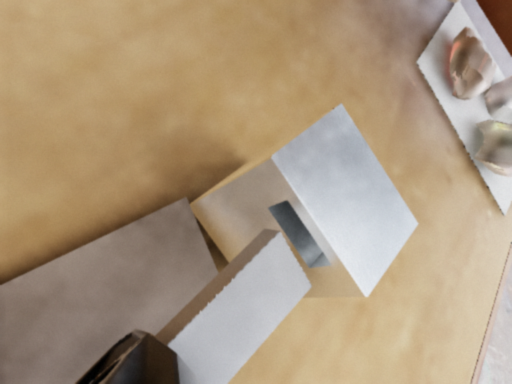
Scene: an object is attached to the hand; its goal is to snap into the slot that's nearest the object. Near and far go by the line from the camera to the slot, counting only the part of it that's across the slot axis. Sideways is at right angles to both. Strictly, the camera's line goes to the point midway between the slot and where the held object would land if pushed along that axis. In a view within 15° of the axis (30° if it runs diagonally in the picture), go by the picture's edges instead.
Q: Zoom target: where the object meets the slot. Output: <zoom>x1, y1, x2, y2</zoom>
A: <zoom>120, 110, 380, 370</zoom>
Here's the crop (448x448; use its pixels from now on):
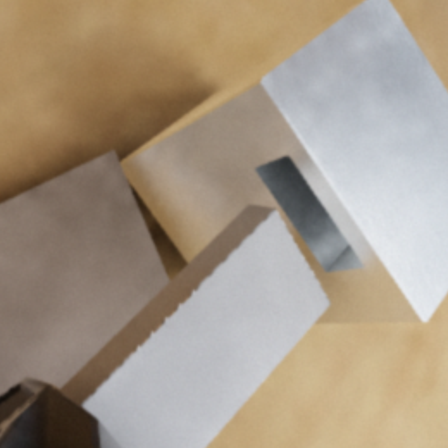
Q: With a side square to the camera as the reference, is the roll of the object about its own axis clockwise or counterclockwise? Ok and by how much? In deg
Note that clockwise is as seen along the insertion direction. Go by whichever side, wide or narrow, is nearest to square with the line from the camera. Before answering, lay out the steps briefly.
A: Across its leading end, its midline runs from (261, 206) to (319, 296)
Square to the camera, that would run from (248, 210) to (335, 296)
So it's rolled about 32° clockwise
Final answer: 32° clockwise
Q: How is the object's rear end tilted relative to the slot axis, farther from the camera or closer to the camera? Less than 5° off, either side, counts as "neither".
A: farther
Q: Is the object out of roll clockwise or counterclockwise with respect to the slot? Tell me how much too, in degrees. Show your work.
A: Across its leading end, its midline runs from (261, 206) to (319, 296)
Matched to the slot, that would run from (255, 205) to (326, 298)
So it's rolled about 12° clockwise
Final answer: 12° clockwise
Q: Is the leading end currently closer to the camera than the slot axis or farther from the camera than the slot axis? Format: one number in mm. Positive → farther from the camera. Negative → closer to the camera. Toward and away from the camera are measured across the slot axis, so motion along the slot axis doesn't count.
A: 4.1
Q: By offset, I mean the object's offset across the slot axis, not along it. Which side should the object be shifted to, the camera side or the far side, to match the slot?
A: The camera side, 4.1 mm.
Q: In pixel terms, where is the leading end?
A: (291, 252)
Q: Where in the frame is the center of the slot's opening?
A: (308, 216)
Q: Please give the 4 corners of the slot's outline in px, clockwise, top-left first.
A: (253, 168), (288, 154), (365, 267), (325, 272)
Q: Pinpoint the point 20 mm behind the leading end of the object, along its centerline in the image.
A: (206, 340)
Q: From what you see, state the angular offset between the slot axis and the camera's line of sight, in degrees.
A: 55
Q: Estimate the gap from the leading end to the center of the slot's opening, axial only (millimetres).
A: 4.7
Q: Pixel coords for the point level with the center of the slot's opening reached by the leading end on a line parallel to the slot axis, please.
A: (307, 235)
